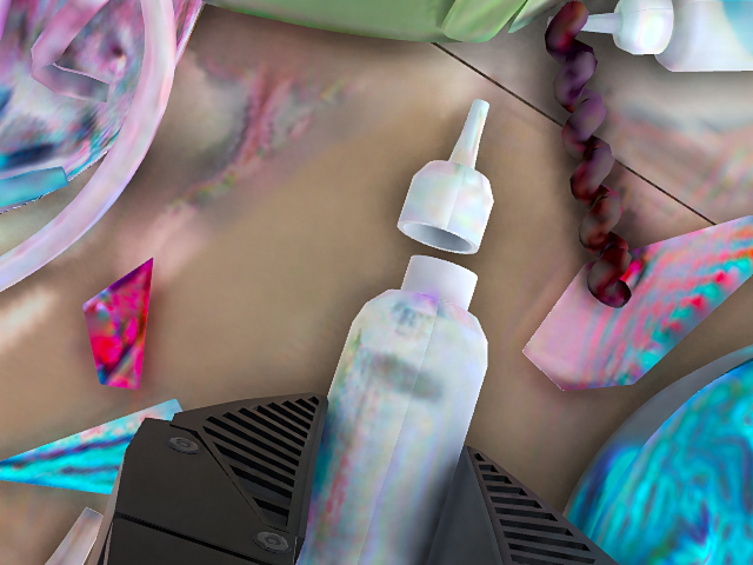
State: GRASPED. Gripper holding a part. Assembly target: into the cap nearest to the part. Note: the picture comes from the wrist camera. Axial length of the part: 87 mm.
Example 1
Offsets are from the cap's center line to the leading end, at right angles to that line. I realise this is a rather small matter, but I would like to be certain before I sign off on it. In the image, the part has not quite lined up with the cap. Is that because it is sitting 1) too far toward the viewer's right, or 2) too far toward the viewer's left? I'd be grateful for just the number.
1
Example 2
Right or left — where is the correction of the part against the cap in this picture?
Left
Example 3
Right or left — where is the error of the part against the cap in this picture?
Right
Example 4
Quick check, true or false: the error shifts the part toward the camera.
True
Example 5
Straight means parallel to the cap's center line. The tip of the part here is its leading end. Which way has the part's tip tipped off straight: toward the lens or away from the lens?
Toward the lens, by 2°.
